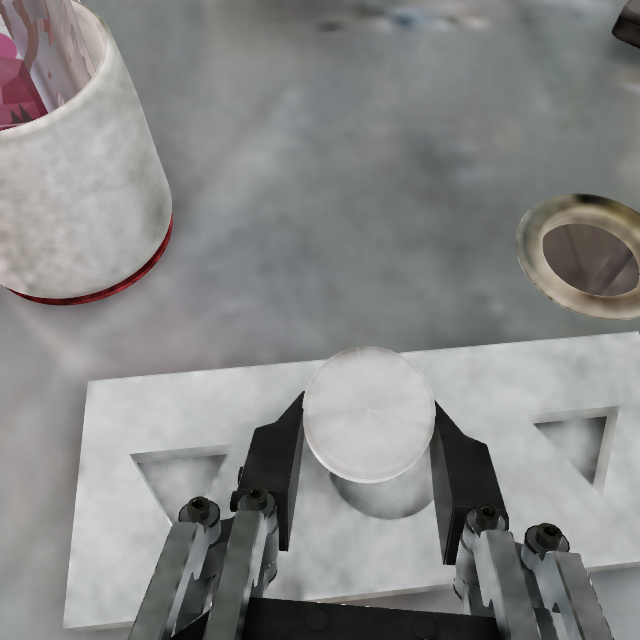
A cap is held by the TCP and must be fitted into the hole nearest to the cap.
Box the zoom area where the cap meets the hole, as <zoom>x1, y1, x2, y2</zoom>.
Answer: <zoom>210, 300, 510, 600</zoom>
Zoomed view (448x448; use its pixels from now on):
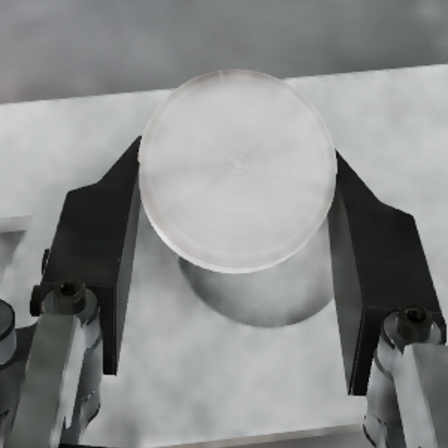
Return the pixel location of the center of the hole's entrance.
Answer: [262, 235]
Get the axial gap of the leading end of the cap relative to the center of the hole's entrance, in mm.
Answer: 21.1 mm
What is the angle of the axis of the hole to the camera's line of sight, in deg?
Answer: 18°
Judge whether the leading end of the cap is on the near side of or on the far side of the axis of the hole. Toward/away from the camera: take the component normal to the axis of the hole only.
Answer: far side
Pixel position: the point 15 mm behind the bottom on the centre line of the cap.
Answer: [236, 166]
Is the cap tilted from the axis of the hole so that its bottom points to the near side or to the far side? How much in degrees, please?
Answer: far side, 13°
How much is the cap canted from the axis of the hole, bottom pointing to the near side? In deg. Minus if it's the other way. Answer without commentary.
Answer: -13
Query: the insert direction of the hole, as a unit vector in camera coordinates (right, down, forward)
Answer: [-0.01, 0.51, 0.86]
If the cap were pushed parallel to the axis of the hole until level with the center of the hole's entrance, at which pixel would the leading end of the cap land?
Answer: [226, 206]
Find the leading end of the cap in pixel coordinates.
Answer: [233, 175]
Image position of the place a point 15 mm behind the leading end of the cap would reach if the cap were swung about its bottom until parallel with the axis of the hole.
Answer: [239, 150]
